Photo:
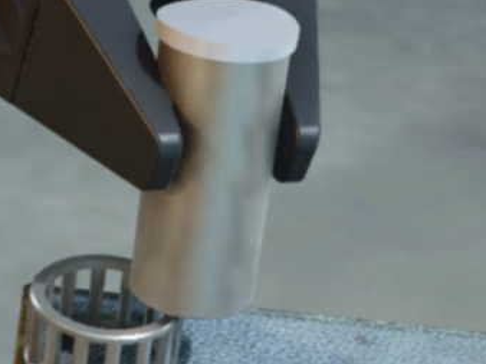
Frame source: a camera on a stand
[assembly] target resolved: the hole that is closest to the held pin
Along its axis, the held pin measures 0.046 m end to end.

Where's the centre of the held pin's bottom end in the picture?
[190, 293]

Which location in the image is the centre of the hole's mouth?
[107, 294]

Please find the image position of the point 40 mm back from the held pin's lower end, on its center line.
[223, 55]

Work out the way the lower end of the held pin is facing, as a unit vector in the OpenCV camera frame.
[-0.09, 0.87, 0.48]

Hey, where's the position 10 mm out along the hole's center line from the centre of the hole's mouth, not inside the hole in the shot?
[114, 240]

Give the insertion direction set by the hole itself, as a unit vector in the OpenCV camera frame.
[-0.08, 0.82, 0.57]

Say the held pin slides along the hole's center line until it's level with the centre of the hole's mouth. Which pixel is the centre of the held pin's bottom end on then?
[189, 299]

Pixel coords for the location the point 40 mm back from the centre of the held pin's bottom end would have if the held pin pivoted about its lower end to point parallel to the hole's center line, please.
[222, 67]

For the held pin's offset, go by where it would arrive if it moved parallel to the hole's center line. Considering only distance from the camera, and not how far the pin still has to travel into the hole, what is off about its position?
It is too far from the camera

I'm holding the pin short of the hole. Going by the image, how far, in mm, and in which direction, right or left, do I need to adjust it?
13 mm, left

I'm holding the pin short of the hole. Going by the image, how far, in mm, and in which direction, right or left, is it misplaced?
13 mm, right

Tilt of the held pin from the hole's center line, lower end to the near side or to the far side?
Near side
